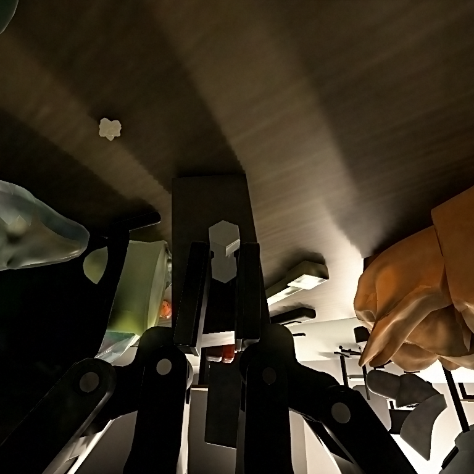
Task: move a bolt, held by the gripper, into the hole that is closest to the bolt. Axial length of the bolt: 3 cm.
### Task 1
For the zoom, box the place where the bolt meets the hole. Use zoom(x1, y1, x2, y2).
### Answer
zoom(180, 210, 280, 310)
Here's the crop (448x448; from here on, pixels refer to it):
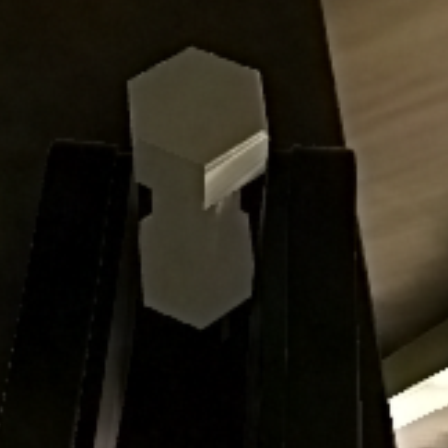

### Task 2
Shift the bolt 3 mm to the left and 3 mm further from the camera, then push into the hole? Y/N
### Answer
No. That move goes the wrong way. Tilt the bolt's tail end 2.4° nearer to the camera, pivoting on its leading end. Shift the bolt 3 mm to the left and 3 mm nearer to the camera. Then guide it straight in.
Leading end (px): [195, 274]
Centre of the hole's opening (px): [169, 310]
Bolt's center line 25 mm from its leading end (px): [197, 137]
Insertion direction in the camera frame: [-0.04, 0.50, 0.87]
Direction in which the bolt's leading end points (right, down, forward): [-0.04, 0.54, 0.84]
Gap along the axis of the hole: 1 mm
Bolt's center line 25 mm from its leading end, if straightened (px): [194, 149]
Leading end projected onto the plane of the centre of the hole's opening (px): [195, 278]
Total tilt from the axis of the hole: 2.5°
